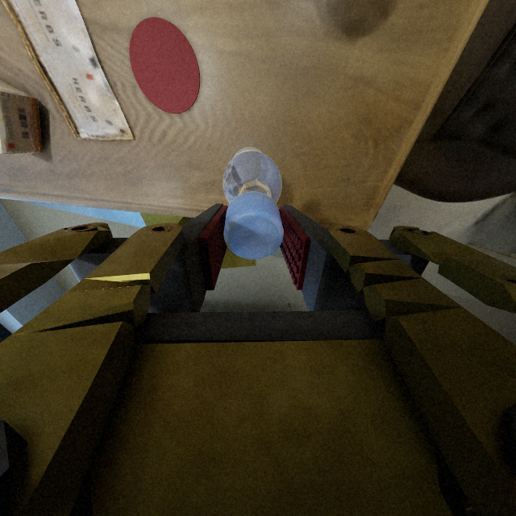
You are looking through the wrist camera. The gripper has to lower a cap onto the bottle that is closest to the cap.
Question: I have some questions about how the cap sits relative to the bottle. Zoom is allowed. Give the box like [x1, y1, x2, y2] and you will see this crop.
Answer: [200, 150, 300, 250]
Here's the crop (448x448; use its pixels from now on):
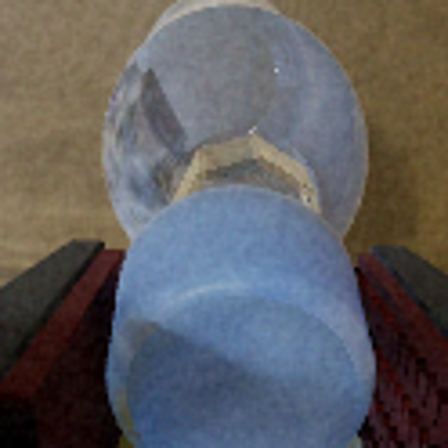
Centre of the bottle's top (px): x=249, y=241
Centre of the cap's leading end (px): x=238, y=299
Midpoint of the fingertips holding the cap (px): x=238, y=330
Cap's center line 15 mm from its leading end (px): x=240, y=362
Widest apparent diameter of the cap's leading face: 236 px
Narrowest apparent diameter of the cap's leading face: 212 px
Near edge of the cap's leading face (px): x=224, y=182
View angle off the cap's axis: 29°
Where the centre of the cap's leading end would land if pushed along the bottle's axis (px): x=233, y=241
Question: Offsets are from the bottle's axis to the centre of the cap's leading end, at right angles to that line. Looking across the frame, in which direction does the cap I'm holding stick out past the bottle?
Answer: To the left.
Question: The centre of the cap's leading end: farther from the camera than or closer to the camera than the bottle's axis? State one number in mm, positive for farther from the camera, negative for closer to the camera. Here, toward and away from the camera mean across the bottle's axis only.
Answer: 0
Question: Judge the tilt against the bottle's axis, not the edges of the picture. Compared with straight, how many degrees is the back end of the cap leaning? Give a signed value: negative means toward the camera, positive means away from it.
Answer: +9°
